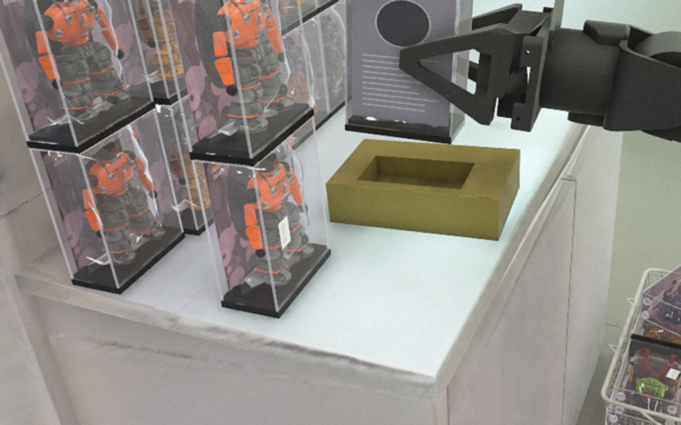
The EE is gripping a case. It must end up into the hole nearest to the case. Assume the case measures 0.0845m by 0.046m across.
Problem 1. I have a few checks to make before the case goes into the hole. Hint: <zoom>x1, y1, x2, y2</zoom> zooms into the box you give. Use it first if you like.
<zoom>240, 0, 530, 290</zoom>
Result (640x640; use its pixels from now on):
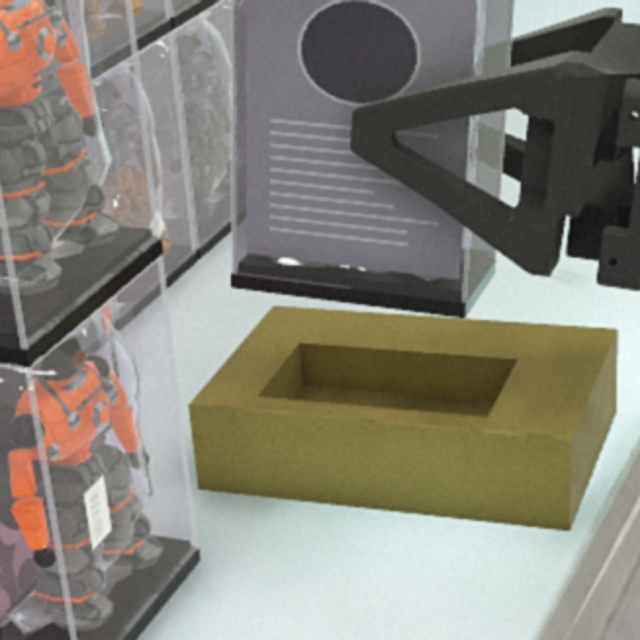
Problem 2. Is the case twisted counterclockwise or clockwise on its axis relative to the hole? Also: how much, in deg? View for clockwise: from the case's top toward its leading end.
counterclockwise, 1°
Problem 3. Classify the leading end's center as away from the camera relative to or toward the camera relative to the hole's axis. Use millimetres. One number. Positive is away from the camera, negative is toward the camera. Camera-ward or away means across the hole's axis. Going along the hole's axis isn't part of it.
+4.5
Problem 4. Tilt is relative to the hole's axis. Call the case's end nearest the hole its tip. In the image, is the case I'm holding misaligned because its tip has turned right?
No
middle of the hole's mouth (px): [388, 377]
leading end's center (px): [364, 280]
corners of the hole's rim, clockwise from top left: [299, 342], [518, 359], [487, 417], [256, 396]
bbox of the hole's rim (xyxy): [256, 342, 518, 417]
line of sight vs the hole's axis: 64°
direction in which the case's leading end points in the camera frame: [0.01, 0.89, 0.46]
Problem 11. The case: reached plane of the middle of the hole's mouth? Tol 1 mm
no
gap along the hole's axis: 37.1 mm
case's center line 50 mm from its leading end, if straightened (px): [356, 146]
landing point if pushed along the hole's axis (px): [369, 373]
